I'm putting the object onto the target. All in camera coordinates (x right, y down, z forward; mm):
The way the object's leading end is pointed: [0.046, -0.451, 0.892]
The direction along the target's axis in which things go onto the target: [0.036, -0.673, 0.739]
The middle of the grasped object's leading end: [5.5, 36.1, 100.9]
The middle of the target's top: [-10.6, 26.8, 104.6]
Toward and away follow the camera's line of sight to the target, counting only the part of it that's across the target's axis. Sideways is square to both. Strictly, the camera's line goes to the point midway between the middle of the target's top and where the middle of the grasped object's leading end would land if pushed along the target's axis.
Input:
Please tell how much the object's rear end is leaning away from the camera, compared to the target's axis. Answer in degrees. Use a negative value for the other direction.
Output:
-15

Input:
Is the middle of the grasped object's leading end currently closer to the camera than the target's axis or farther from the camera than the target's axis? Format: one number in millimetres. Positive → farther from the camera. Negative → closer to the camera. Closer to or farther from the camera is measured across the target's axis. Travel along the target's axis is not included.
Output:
3.5

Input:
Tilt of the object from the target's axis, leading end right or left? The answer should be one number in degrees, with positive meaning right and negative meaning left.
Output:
1

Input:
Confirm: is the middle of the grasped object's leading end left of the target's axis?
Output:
no
